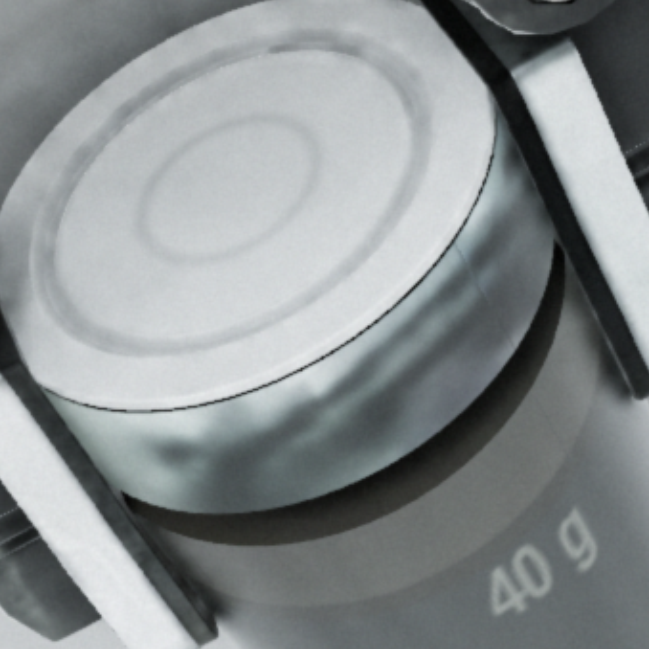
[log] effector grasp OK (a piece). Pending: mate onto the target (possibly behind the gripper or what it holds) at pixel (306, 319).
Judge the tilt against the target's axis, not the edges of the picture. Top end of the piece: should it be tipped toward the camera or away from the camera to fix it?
toward
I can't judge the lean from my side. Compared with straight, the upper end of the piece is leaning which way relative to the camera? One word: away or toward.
away
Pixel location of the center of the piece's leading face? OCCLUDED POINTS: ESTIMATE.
[296, 299]
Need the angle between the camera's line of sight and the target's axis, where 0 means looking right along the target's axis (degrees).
41.7 degrees
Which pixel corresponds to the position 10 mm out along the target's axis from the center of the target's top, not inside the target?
[258, 244]
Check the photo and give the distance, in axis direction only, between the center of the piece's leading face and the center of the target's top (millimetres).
2.9 mm
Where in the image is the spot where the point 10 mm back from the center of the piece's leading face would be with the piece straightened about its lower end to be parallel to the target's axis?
[247, 222]
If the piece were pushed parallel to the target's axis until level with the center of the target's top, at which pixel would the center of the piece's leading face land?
[309, 320]
